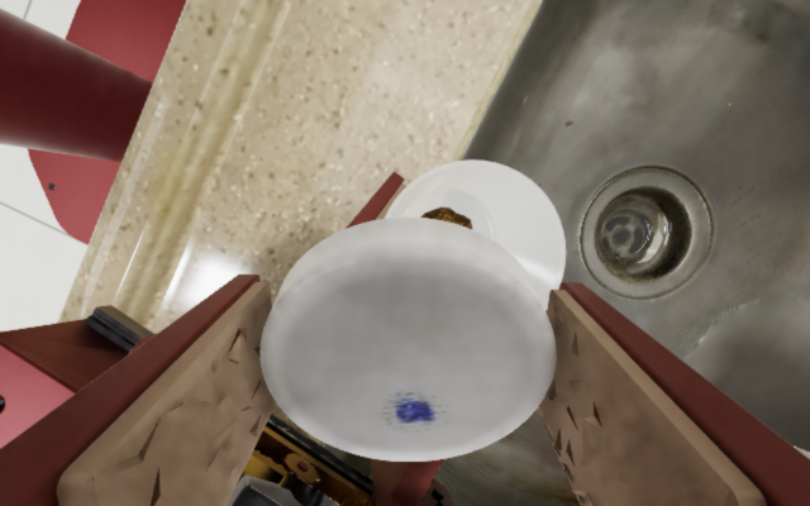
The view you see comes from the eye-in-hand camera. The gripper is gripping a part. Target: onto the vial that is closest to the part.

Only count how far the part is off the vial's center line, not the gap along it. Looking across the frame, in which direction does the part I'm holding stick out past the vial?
To the left.
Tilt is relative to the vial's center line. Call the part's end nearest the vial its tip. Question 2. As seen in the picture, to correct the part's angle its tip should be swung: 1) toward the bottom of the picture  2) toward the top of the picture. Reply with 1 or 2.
1
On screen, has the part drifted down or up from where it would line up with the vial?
Down
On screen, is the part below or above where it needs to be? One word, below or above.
below
